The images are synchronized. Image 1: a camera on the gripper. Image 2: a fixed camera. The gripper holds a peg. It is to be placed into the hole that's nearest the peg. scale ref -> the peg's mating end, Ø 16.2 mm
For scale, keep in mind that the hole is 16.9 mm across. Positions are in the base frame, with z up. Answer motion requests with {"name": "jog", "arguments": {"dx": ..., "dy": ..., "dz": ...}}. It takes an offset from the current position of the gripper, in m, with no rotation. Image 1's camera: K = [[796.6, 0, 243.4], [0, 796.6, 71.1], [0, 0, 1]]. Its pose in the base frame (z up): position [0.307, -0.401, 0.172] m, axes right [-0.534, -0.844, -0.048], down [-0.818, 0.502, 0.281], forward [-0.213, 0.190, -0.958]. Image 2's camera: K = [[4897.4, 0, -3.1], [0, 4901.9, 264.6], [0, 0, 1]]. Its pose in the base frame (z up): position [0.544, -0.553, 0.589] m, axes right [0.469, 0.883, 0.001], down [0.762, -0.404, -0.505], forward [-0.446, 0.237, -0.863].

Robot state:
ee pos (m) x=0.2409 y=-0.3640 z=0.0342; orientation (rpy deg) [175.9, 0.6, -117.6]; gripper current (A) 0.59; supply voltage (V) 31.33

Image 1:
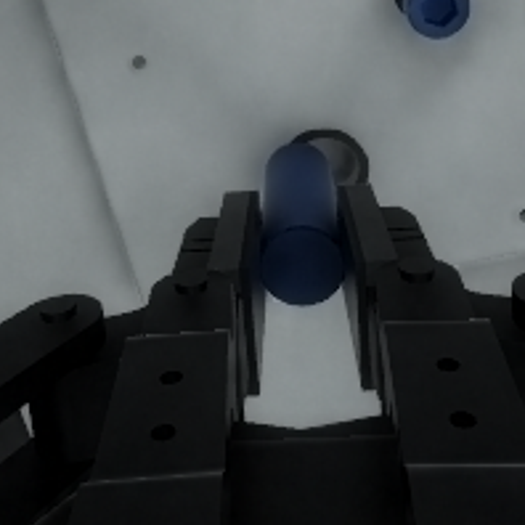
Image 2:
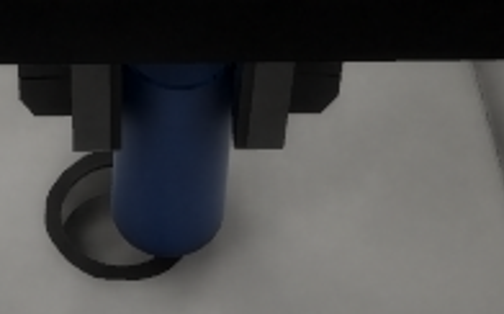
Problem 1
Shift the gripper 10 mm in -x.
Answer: {"name": "jog", "arguments": {"dx": -0.0100, "dy": 0.0000, "dz": 0.0000}}
